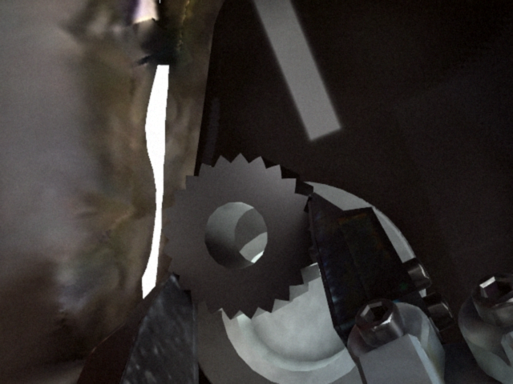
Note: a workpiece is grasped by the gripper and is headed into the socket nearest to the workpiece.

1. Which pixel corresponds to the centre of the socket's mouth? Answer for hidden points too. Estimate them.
[294, 305]
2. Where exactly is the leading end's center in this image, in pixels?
[261, 235]
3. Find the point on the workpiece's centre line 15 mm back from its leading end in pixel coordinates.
[243, 235]
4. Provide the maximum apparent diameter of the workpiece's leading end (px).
143
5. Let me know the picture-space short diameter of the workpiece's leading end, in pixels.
136
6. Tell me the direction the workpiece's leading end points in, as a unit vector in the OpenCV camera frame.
[0.31, 0.08, 0.95]
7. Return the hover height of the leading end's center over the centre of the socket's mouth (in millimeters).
35.3
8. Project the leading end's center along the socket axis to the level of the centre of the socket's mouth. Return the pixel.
[292, 233]
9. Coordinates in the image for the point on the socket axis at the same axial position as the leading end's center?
[263, 325]
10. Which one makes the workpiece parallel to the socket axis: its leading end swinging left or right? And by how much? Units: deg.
1 deg right
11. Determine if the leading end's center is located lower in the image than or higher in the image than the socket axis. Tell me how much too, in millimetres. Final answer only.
24.5 mm higher
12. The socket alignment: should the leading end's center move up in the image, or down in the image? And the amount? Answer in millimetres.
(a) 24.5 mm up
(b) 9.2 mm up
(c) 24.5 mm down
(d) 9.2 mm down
c
